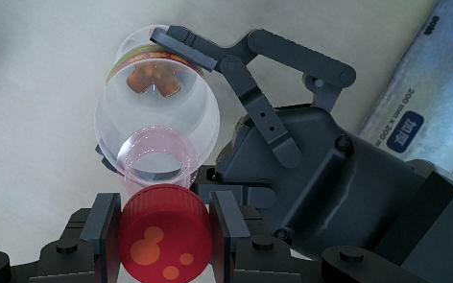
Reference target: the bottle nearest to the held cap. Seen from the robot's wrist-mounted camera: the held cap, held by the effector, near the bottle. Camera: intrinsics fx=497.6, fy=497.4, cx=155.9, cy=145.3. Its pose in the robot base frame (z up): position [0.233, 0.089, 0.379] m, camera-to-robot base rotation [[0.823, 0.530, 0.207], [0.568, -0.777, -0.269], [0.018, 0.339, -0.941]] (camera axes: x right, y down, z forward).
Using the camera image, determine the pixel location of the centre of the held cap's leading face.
[164, 224]

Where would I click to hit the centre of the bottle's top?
[157, 180]

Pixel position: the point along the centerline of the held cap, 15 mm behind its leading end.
[165, 248]

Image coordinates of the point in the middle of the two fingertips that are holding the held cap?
[165, 228]

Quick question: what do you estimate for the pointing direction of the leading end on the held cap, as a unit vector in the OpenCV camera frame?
[0.00, -0.34, 0.94]

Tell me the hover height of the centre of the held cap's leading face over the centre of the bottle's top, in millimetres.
26 mm

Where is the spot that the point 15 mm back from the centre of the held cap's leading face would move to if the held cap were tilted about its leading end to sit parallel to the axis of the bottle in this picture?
[166, 248]

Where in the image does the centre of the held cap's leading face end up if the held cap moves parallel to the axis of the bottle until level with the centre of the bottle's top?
[162, 190]

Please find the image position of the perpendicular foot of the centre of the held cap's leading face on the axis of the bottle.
[159, 212]

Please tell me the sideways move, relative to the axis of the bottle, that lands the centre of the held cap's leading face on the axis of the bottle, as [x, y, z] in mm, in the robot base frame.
[-4.0, 2.4, 0.0]

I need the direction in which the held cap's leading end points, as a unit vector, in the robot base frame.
[0.01, 0.01, -1.00]

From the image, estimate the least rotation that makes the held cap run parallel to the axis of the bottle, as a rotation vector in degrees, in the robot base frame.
[-1, 1, 0]

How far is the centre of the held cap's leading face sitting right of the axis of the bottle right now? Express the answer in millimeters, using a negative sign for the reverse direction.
+2

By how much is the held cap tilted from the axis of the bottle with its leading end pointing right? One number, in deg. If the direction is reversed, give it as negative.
+1.0

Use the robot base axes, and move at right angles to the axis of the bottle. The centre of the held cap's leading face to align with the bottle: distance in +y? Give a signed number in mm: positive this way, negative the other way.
+2

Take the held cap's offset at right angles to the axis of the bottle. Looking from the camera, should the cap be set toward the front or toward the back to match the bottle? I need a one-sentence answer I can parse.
It should be set toward the front.

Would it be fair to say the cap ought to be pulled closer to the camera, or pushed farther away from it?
pulled

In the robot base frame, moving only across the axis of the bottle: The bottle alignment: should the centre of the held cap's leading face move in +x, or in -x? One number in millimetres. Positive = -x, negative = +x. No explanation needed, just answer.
+4
